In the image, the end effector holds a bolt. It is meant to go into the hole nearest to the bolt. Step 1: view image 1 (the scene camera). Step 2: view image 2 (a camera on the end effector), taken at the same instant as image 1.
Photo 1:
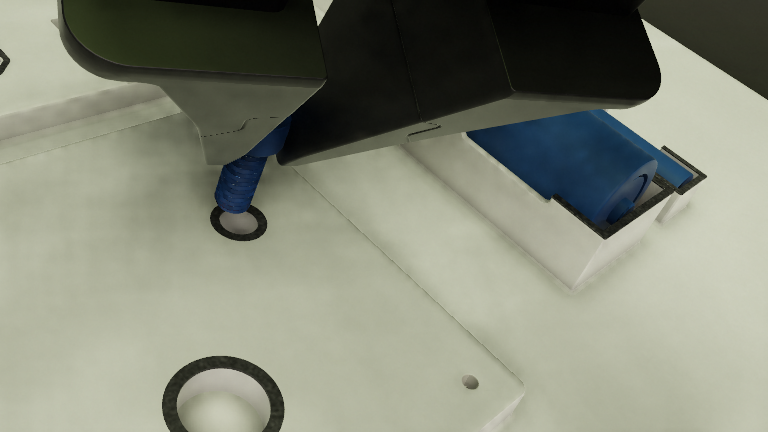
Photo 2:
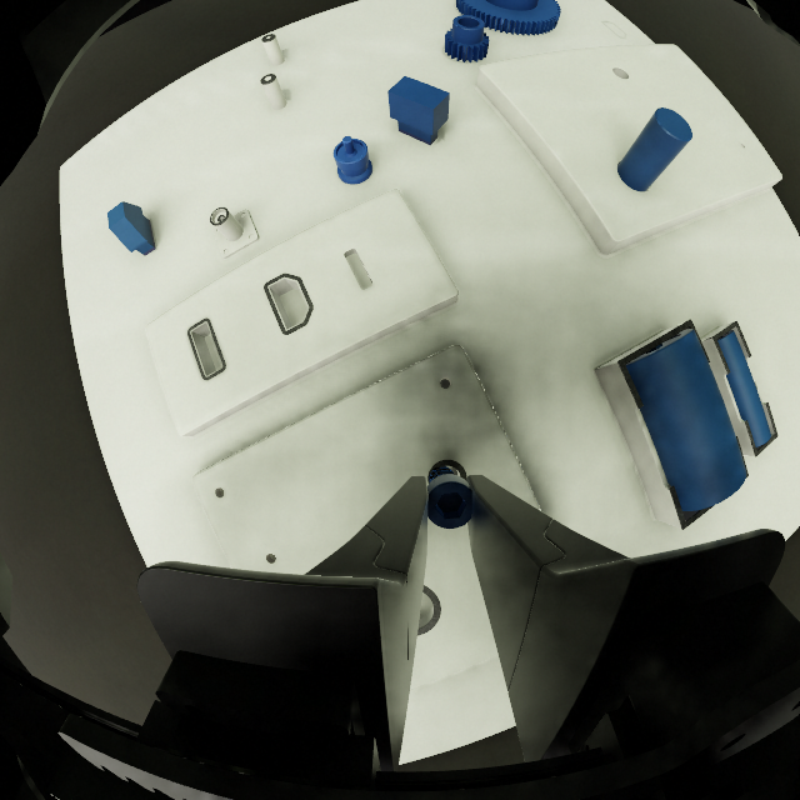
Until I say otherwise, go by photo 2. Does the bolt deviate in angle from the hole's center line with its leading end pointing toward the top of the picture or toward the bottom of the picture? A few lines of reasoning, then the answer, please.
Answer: Leading end at (441, 478)
20 mm back along its center line: (447, 495)
If it were straight, that would be at (445, 487)
The difference has a component of 8.5 px toward the bottom of the picture
At about 3.64 px/mm, that's 8.5 / 3.64 = 2.3 mm
Its rear end leans asin(2.3 / 20) = 7° that way, so its leading end points toward the top of the picture
Answer: up
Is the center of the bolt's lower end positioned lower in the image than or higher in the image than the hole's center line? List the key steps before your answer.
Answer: Leading end at (441, 478), hole at (447, 479)
Gap along the axis ≈ 5.6 mm
Pushed straight in, it lands at (440, 476)
Its miss has a component of 3.0 px toward the top of the picture
Scale that way ≈ 2.98 px/mm
Offset = 3.0 / 2.98 = 1.0 mm
Answer: higher
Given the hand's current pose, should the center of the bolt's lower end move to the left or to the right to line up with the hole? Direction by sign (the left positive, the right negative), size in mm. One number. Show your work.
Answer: Leading end at (441, 478), hole at (447, 479)
Gap along the axis ≈ 5.6 mm
Pushed straight in, it lands at (440, 476)
Its miss has a component of 6.8 px to the left
Scale that way ≈ 3.01 px/mm
Offset = 6.8 / 3.01 = 2.3 mm
Answer: -2.3
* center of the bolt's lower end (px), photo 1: (232, 199)
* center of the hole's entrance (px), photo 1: (239, 220)
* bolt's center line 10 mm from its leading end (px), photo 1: (241, 169)
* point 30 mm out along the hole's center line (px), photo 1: (262, 115)
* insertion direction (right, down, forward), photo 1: [-0.28, 0.72, 0.64]
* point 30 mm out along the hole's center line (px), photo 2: (455, 493)
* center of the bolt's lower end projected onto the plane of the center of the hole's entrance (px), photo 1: (228, 217)
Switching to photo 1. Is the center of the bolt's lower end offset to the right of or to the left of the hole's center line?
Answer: left
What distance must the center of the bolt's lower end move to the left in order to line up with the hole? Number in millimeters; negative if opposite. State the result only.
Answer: -2.5
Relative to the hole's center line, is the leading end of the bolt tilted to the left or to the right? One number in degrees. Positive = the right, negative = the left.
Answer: -4
